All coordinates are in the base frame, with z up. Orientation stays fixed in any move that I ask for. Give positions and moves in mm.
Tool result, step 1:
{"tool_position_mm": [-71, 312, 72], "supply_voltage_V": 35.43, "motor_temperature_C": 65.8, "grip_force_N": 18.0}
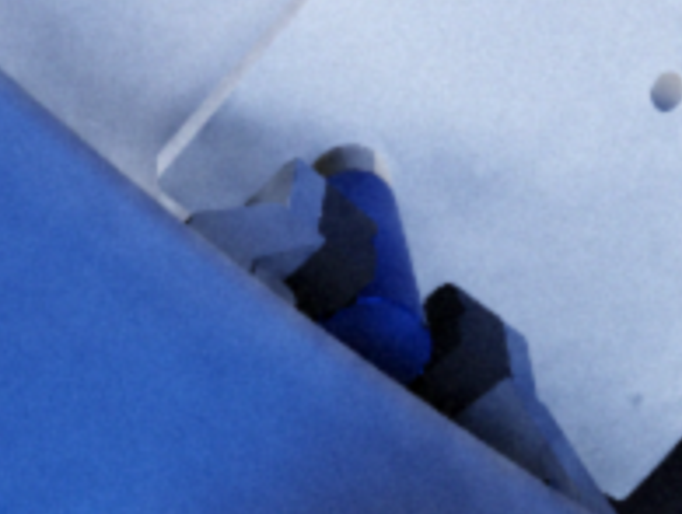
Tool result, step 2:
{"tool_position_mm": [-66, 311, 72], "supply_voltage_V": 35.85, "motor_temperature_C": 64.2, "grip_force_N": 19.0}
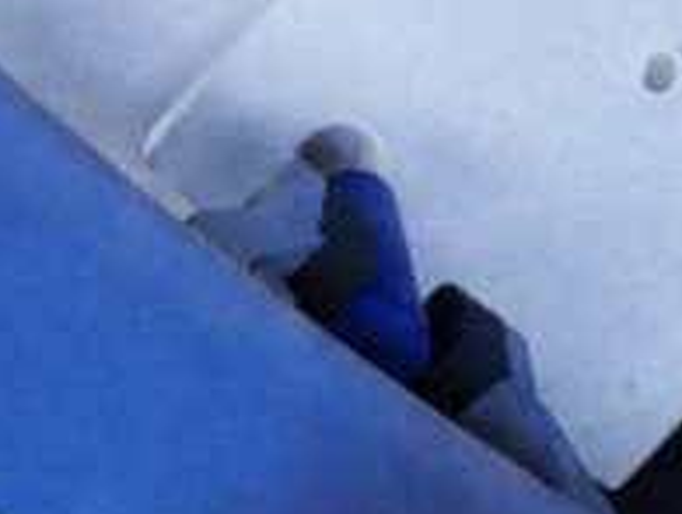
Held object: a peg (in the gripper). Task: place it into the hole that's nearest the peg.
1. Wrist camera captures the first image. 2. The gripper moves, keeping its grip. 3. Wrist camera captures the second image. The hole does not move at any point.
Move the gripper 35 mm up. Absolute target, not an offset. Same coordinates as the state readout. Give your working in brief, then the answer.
Now at [-66, 311, 72]
Move by [0, 0, 35]
x: -66 + 0 = -66
y: 311 + 0 = 311
z: 72 + 35 = 107
Answer: [-66, 311, 107]
